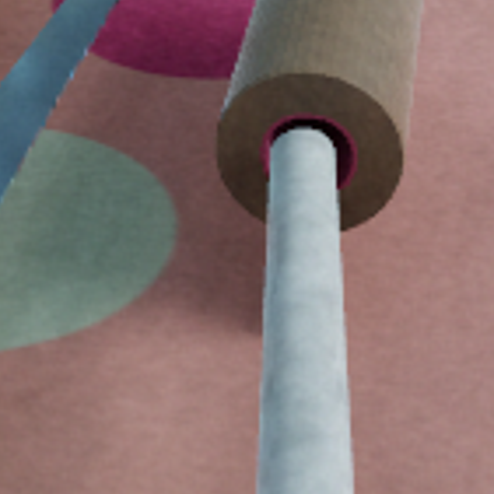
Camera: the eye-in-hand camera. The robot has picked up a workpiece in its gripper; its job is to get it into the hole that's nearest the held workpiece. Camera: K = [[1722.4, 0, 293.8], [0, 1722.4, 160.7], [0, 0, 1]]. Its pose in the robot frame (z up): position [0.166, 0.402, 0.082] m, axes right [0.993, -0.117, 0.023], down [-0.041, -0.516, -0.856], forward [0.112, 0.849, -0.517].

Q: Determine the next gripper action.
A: Tilt the workpiece's tail end 7° left, pivoting on its leading end. Move the workpiece 0.6 mm right and 2.0 mm farther from the camera. Then push it straight in.
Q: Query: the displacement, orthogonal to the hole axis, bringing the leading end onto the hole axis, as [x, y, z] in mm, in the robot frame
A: [0.3, -0.1, -2.0]
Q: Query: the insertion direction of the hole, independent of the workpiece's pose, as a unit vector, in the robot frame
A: [0.23, 0.97, 0.00]
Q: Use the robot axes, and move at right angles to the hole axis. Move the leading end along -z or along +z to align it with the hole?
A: -z
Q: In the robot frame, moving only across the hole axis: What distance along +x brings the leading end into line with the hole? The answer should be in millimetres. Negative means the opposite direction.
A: 0.3
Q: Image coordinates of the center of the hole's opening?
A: [308, 156]
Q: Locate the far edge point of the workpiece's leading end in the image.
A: [297, 174]
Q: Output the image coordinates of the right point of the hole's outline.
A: [352, 165]
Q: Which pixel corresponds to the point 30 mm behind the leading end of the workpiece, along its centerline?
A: [304, 434]
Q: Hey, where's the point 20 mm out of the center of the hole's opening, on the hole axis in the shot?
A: [276, 316]
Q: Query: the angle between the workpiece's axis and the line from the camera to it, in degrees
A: 33°
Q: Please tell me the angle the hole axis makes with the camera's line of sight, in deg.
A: 31°
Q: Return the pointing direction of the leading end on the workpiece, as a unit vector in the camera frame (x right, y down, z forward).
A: [0.00, -0.55, 0.83]
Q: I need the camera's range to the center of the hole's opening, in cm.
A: 12.7 cm
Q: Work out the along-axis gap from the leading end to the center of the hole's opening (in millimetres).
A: 2.3 mm
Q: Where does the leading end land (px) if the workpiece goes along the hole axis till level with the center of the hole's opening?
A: [306, 132]
